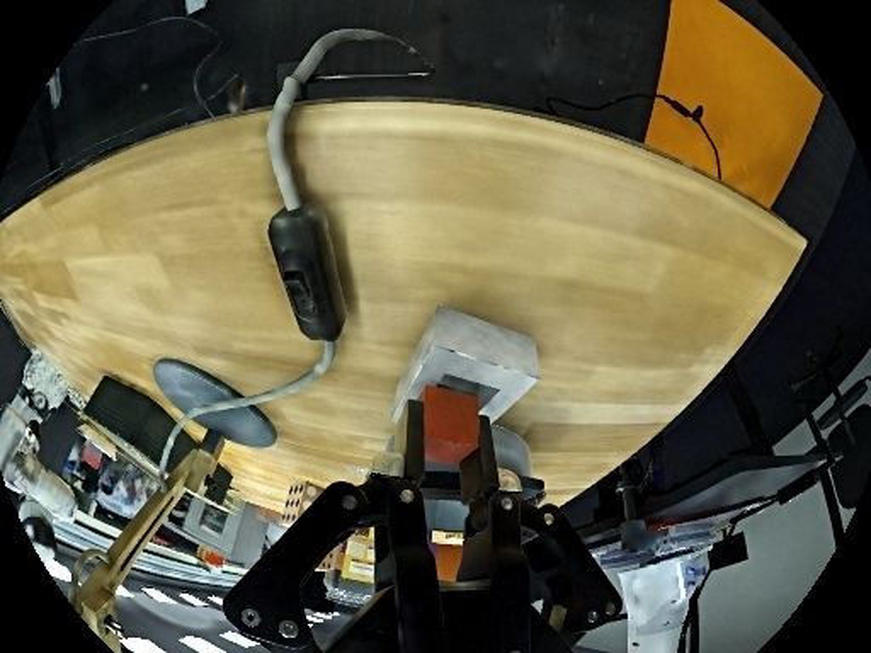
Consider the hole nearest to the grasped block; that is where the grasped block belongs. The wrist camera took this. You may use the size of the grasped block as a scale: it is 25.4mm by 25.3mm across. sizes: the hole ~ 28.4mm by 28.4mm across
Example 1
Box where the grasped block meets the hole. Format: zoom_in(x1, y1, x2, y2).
zoom_in(340, 320, 530, 510)
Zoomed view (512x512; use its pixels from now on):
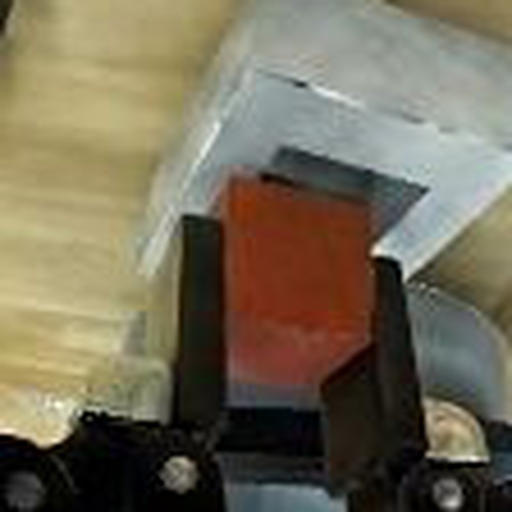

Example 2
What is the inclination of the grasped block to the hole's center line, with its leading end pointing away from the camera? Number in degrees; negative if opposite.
-1

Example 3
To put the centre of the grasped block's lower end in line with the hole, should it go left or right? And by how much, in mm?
8 mm right

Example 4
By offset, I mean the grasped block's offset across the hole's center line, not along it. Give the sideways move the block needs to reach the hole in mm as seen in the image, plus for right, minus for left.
+8 mm

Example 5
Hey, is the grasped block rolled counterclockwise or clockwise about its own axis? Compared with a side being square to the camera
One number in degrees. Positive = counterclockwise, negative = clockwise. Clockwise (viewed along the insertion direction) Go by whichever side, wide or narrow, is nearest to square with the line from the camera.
-21

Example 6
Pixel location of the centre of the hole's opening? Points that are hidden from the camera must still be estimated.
[324, 208]

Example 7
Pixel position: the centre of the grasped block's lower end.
[275, 225]

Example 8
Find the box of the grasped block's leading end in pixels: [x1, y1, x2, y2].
[186, 172, 372, 269]

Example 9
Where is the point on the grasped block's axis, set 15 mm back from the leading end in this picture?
[272, 301]

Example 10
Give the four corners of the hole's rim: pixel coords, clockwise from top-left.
[280, 143], [431, 187], [360, 261], [224, 225]

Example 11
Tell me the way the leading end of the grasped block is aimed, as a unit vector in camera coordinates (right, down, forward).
[0.05, -0.71, 0.70]

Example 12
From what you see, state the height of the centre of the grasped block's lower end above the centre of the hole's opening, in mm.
4

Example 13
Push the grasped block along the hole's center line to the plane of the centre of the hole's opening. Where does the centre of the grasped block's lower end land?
[277, 204]
